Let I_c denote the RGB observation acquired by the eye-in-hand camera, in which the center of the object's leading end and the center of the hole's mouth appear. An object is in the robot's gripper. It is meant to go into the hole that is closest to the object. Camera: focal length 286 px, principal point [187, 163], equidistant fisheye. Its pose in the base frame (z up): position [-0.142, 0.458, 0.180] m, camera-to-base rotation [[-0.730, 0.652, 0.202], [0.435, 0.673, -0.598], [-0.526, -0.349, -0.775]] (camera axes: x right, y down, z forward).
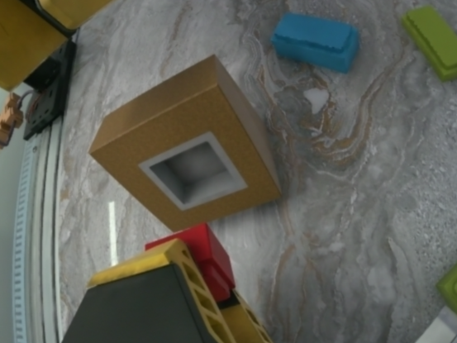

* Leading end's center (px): [188, 251]
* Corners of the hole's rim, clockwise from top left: [148, 167], [207, 140], [238, 185], [184, 205]
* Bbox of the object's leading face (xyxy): [144, 221, 229, 274]
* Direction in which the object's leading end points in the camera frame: [-0.08, -0.59, 0.81]
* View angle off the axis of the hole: 45°
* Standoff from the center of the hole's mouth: 38 mm
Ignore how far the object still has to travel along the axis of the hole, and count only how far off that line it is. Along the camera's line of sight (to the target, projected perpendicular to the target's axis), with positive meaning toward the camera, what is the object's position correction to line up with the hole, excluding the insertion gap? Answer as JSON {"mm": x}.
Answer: {"mm": 14}
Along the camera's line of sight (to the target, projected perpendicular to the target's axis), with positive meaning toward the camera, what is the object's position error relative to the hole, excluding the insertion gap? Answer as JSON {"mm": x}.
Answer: {"mm": -14}
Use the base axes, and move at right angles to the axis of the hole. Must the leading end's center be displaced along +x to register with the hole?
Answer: No
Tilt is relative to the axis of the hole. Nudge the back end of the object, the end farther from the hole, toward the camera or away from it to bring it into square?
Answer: Away from it
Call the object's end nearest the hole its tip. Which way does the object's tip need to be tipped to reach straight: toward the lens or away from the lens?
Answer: Toward the lens, by 6°.
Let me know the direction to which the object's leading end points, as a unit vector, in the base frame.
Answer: [-0.16, -0.91, -0.38]
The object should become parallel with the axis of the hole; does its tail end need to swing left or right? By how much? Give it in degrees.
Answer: Left, 7°
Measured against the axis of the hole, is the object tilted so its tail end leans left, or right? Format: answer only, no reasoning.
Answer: Right
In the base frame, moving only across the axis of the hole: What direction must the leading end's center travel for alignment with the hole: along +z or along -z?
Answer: +z
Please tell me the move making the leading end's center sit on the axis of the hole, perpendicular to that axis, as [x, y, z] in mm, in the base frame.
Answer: [-9.9, -0.7, 10.6]
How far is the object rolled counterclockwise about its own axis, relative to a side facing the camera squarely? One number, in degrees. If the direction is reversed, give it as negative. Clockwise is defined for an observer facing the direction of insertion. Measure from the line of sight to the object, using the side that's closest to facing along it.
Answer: 22
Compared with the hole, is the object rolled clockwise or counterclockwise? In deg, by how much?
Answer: Clockwise, 6°
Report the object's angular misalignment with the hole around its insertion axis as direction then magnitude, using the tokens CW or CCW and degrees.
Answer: CW 6
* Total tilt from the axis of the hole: 10°
